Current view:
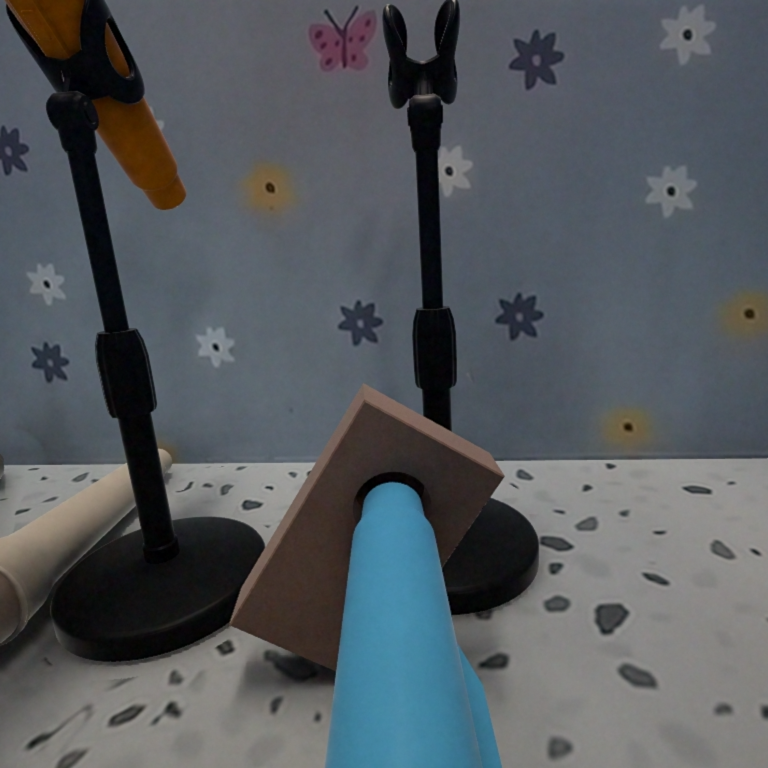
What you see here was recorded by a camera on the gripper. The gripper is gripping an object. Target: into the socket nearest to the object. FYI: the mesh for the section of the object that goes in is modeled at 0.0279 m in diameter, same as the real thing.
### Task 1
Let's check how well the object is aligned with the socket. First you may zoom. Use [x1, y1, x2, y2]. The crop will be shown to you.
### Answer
[250, 420, 580, 750]
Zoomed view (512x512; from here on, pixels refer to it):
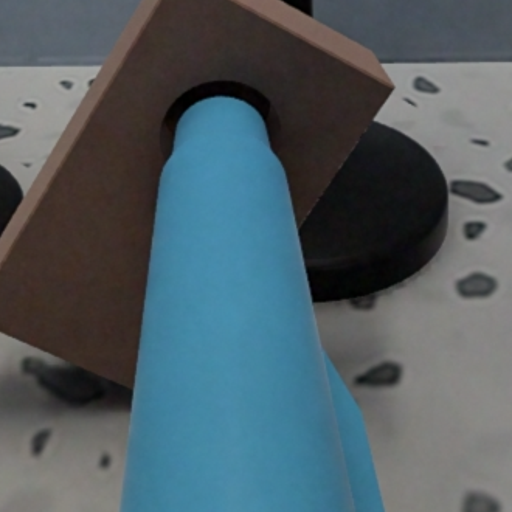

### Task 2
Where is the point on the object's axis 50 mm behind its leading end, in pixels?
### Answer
[227, 280]

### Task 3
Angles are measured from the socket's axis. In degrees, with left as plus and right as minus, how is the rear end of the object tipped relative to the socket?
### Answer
+3.6°

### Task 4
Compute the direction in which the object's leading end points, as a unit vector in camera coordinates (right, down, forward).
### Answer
[-0.01, -0.34, 0.94]

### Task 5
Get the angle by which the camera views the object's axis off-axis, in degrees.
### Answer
33.6 deg

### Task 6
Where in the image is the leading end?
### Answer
[220, 133]

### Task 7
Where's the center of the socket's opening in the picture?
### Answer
[220, 136]

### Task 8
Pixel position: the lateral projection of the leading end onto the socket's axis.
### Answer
[221, 139]

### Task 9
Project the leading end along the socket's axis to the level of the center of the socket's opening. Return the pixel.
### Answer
[220, 130]

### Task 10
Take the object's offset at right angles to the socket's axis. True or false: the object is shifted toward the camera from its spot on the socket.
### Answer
True

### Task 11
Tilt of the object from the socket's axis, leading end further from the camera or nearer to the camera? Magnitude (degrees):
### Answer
Nearer, 4.9 deg

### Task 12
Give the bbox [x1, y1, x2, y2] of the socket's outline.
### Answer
[159, 80, 281, 191]

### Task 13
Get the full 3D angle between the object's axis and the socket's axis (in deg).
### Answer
6.0 deg
